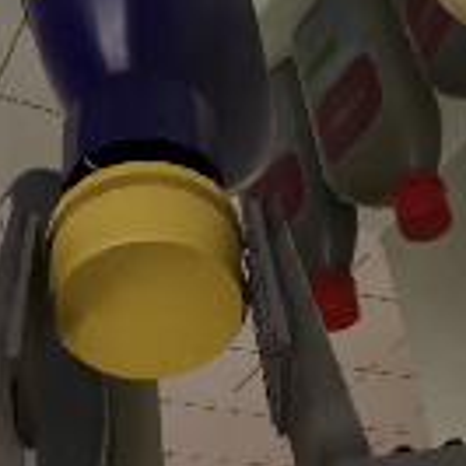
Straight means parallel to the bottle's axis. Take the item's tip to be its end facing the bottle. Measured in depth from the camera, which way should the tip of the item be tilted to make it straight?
Toward the camera

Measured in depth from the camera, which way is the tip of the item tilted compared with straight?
Away from the camera
